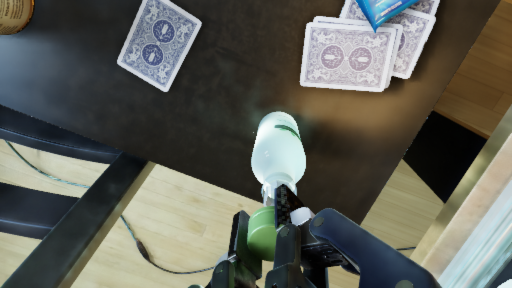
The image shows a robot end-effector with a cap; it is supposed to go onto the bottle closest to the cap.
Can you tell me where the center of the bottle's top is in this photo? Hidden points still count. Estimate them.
[279, 202]
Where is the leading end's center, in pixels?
[272, 224]
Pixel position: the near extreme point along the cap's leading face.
[271, 205]
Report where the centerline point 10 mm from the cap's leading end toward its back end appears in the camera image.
[272, 236]
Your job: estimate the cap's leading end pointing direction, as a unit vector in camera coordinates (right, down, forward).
[0.04, -0.45, 0.89]
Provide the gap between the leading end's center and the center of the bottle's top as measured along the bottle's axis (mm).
33
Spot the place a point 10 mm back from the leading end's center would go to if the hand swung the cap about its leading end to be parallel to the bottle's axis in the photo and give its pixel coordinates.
[271, 235]
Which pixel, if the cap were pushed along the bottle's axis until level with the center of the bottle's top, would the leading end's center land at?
[272, 195]
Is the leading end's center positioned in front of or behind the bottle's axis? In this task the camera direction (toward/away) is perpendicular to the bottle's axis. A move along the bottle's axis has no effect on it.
In front
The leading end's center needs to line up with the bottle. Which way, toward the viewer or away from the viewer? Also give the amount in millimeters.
5 mm away
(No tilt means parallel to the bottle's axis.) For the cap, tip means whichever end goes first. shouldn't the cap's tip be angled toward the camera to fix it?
no
